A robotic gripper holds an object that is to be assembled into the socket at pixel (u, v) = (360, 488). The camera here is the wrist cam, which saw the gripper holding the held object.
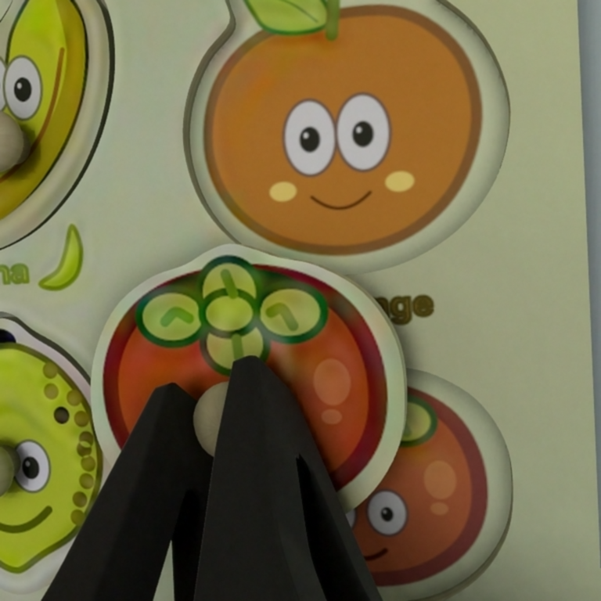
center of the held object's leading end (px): (245, 389)
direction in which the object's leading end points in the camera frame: [0.25, -0.07, 0.97]
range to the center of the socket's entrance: 13.3 cm
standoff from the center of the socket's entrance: 16 mm
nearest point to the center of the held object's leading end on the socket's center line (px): (347, 521)
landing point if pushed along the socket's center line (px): (270, 373)
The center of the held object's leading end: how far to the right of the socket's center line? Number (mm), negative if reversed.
-17
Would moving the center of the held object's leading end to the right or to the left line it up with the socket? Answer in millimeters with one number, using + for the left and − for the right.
-17
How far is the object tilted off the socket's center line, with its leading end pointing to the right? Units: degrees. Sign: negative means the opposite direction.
2.2
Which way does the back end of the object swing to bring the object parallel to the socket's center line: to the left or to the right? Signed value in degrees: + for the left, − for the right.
-2.2
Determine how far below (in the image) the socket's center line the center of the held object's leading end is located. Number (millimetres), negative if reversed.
-21
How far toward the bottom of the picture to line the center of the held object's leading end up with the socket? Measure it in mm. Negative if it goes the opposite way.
21
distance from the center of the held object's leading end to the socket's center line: 27 mm
